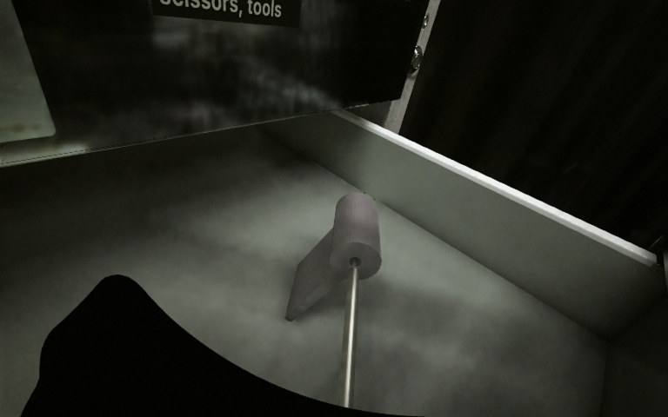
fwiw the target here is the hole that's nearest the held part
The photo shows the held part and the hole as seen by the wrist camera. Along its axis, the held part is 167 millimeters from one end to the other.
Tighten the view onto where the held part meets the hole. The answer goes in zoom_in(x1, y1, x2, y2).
zoom_in(310, 230, 410, 330)
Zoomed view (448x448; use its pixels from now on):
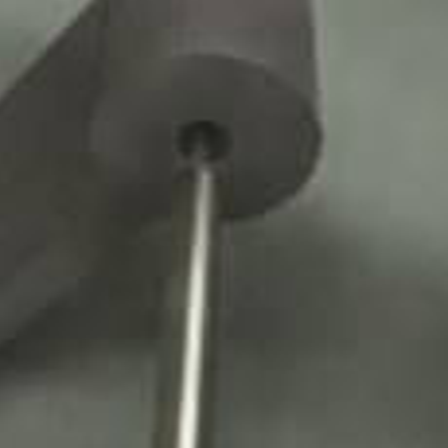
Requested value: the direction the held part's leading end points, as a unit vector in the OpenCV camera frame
[0.10, -0.57, 0.82]
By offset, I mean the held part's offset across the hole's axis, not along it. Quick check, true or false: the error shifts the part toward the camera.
False
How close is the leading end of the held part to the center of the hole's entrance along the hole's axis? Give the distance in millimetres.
2.8 mm
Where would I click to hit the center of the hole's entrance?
(203, 142)
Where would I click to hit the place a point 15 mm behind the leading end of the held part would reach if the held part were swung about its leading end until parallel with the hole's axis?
(195, 305)
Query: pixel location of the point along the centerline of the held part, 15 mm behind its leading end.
(192, 307)
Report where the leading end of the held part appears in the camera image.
(199, 179)
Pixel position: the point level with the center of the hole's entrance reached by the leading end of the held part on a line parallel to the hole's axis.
(200, 158)
